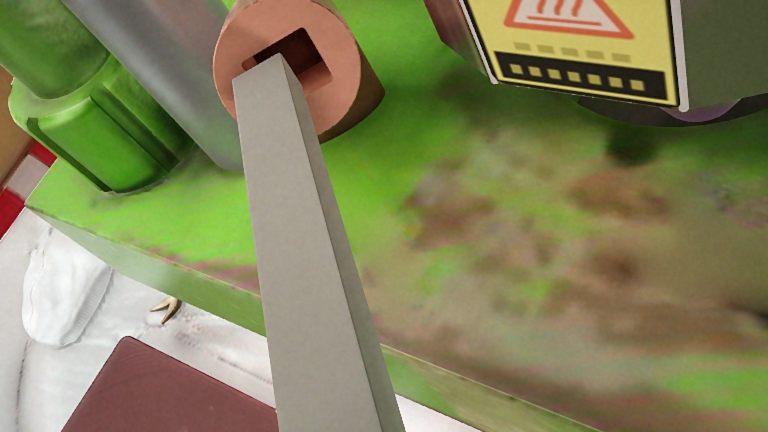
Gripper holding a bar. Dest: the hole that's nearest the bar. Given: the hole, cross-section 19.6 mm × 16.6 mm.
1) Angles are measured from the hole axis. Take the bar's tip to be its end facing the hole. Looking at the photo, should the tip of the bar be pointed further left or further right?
It should be pointed further right.
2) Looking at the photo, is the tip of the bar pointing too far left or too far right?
It's pointing too far left.
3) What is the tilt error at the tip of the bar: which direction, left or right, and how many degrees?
Left, 5.2°
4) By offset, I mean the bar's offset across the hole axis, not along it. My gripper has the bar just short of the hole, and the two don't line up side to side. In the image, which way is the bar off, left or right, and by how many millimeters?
Left, 6 mm
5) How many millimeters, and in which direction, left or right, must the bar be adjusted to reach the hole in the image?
6 mm, right
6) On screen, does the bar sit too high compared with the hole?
No
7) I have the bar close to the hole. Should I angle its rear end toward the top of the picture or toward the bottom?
Top
